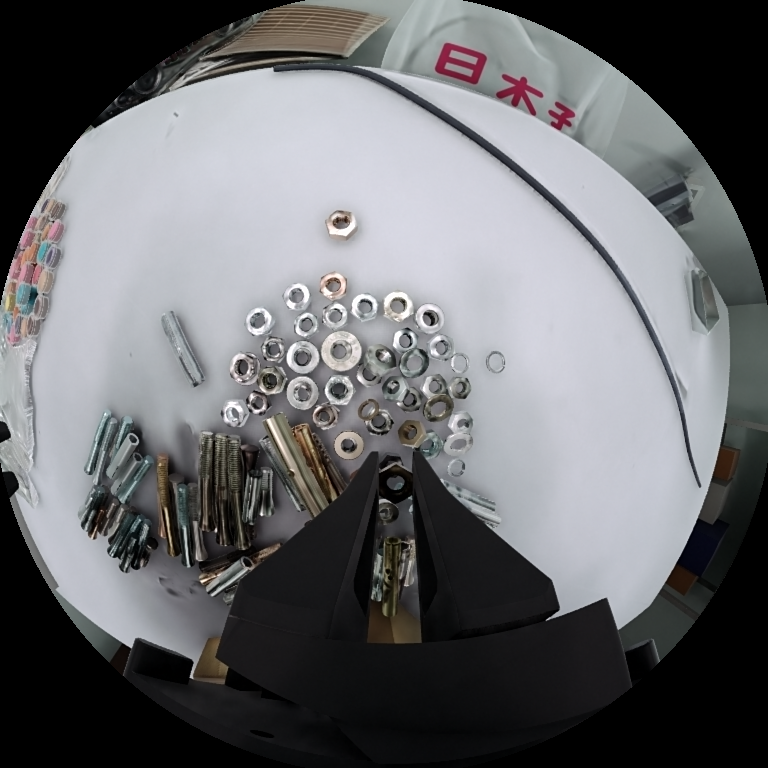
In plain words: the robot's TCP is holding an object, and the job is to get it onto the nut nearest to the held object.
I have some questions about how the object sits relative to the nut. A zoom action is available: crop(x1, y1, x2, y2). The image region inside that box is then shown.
crop(330, 410, 440, 520)
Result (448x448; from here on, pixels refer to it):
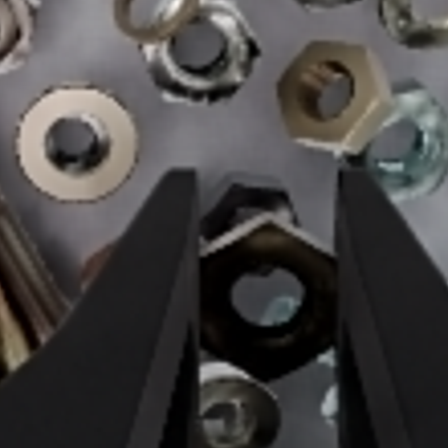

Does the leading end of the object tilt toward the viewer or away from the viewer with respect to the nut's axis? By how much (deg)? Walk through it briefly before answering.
Leading end at (266, 289)
10 mm back along its center line: (268, 311)
If it were straight, that would be at (283, 331)
The difference has a component of 22.3 px toward the viewer
At about 8.96 px/mm, that's 22.3 / 8.96 = 2.5 mm
Its rear end leans asin(2.5 / 10) = 14° that way, so its leading end points away from the viewer
Final answer: Away, 14°

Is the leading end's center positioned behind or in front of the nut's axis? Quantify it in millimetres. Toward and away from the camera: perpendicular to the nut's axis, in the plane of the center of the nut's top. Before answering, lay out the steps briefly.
Leading end at (266, 289), nut at (251, 232)
Gap along the axis ≈ 29.6 mm
Pushed straight on, it lands at (231, 195)
Its miss has a component of 41.4 px toward the viewer
Scale that way ≈ 6.98 px/mm
Offset = 41.4 / 6.98 = 5.9 mm
Final answer: In front, 5.9 mm
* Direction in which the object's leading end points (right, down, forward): [0.02, 0.14, 0.99]
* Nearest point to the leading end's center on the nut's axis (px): (291, 332)
